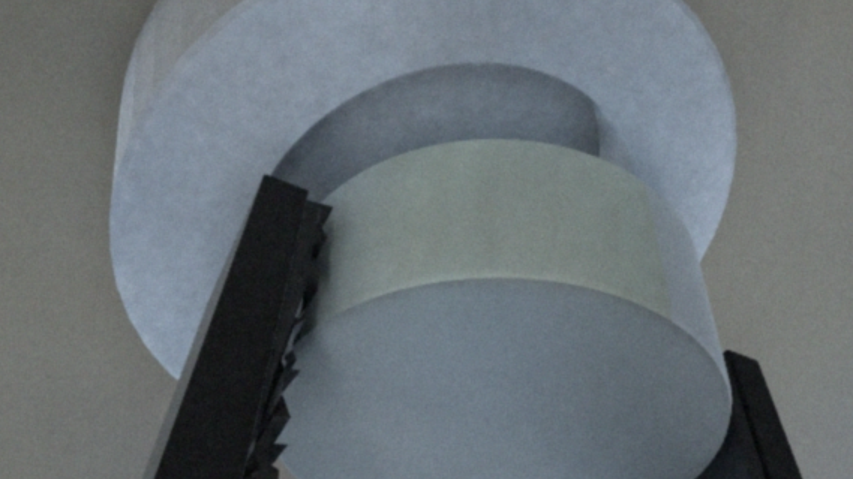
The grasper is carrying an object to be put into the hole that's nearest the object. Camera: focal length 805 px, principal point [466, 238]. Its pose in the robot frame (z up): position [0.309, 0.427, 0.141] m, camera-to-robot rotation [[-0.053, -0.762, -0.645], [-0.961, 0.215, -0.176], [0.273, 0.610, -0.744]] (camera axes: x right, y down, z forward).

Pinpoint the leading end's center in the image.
[492, 300]
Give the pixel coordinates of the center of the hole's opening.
[451, 243]
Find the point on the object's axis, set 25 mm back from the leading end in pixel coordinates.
[494, 426]
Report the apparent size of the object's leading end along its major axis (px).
411 px
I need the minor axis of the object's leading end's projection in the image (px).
279 px
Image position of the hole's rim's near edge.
[380, 83]
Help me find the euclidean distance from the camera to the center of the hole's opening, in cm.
14.5 cm
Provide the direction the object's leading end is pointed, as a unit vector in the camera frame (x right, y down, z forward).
[0.01, -0.69, 0.73]
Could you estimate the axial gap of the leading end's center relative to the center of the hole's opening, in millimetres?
13 mm
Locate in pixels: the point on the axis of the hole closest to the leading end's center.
[471, 291]
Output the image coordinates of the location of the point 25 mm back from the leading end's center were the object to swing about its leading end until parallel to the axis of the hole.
[542, 413]
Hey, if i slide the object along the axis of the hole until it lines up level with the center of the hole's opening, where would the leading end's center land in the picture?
[471, 253]
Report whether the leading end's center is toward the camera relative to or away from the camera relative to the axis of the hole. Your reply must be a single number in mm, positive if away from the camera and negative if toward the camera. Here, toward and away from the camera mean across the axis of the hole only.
4
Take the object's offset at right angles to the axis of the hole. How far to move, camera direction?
4 mm toward the camera.
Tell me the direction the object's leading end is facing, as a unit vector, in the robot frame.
[0.06, -0.29, -0.96]
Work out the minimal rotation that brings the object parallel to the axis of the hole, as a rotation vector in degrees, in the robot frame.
[17, 3, 0]
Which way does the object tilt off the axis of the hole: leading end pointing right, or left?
right
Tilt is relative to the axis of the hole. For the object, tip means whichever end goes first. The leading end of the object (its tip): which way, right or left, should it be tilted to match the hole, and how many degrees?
Left, 17°
